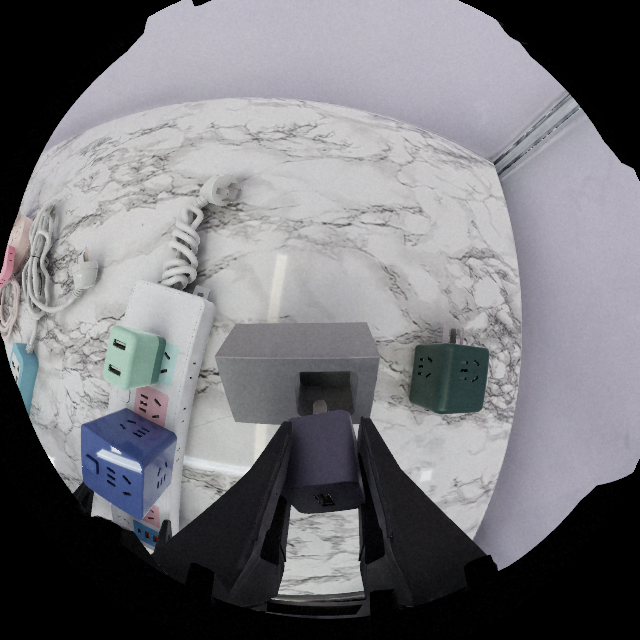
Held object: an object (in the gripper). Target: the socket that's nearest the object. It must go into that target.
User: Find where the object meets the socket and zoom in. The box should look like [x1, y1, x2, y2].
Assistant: [200, 340, 430, 570]
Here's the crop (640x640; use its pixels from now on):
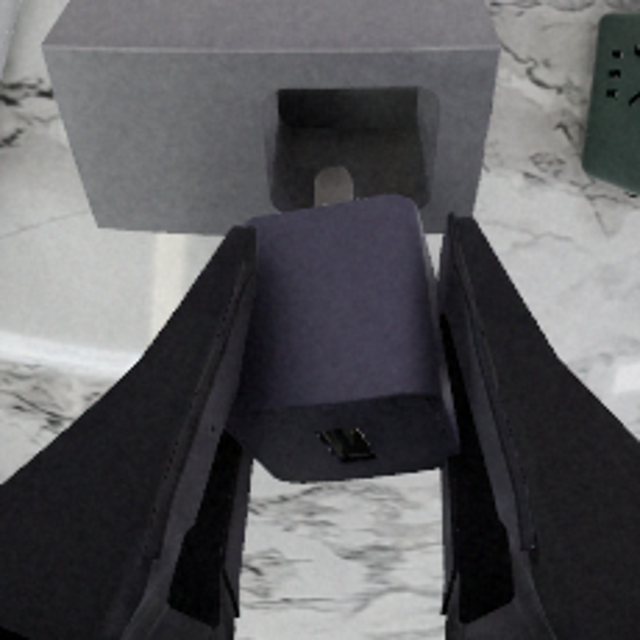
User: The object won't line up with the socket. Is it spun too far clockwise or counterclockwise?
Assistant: It's spun 14° too far counterclockwise.
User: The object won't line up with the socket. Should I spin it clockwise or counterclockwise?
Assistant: Spin it 14° clockwise.
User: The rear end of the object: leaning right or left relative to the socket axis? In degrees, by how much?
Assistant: 0 deg
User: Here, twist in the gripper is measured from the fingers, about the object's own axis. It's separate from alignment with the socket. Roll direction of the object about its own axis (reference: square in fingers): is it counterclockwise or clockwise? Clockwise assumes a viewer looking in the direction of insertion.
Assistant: counterclockwise
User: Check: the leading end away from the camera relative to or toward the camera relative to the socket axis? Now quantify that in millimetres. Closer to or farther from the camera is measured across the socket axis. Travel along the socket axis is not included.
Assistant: away, 0.6 mm
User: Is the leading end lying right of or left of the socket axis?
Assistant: left
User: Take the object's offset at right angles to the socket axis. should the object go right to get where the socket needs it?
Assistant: yes
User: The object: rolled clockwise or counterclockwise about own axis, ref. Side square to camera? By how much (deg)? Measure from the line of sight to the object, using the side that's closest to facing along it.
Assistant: counterclockwise, 13 deg
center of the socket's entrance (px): [350, 157]
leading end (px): [341, 193]
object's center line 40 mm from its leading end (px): [346, 390]
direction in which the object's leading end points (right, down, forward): [-0.01, -0.42, 0.91]
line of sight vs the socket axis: 43 deg
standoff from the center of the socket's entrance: 8.9 mm
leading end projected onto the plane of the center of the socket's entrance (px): [341, 159]
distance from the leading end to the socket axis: 1.9 mm
